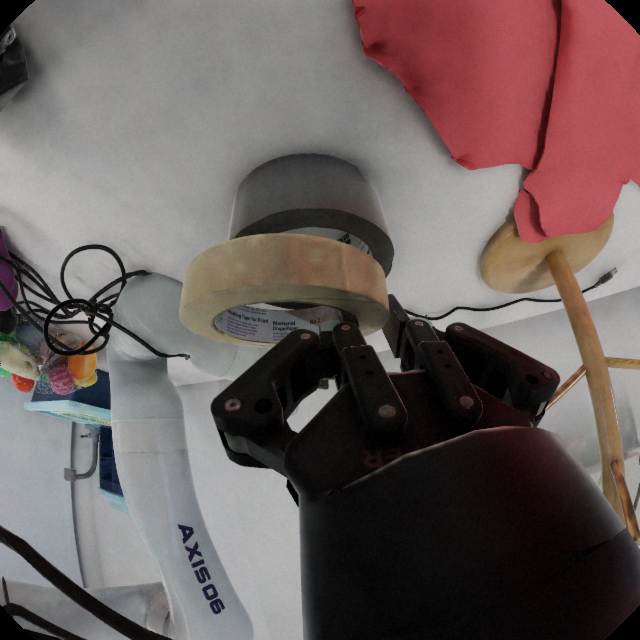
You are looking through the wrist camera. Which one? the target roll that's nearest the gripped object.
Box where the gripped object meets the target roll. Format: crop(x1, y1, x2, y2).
crop(100, 100, 490, 490)
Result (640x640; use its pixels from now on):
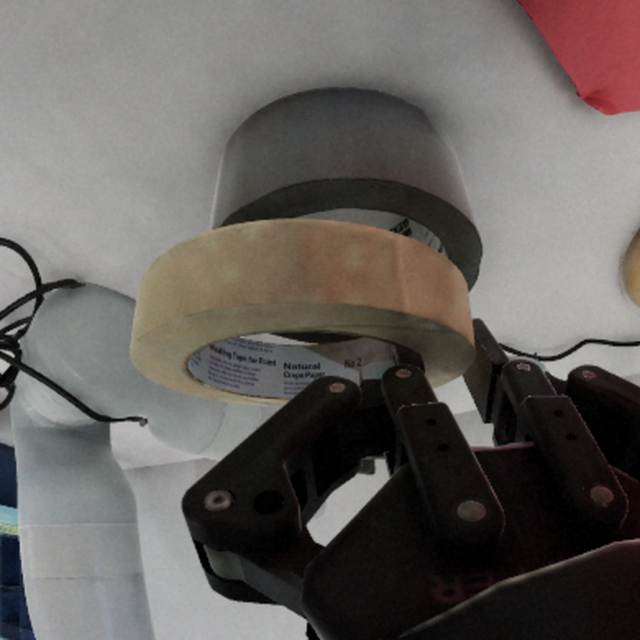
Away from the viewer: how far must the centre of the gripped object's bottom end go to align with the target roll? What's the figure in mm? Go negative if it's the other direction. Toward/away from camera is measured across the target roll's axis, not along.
-2
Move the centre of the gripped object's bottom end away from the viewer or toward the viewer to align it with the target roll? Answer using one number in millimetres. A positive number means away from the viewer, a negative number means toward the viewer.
-2
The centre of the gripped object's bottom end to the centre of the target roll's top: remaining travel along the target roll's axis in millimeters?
10 mm
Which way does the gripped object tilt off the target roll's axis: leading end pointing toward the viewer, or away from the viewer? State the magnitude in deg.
8° toward
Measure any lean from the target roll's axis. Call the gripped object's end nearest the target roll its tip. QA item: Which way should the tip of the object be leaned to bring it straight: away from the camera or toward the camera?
The tip should be leaned 8° away from the camera.
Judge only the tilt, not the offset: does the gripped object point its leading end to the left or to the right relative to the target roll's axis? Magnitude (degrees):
1° right
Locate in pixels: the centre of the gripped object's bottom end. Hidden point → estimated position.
(303, 307)
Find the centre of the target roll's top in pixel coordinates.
(344, 280)
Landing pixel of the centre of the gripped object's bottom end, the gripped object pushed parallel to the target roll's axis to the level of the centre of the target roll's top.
(303, 284)
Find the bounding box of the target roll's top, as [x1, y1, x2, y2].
[203, 179, 483, 345]
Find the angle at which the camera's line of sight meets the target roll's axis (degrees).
55
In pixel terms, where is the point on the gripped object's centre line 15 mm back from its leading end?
(303, 347)
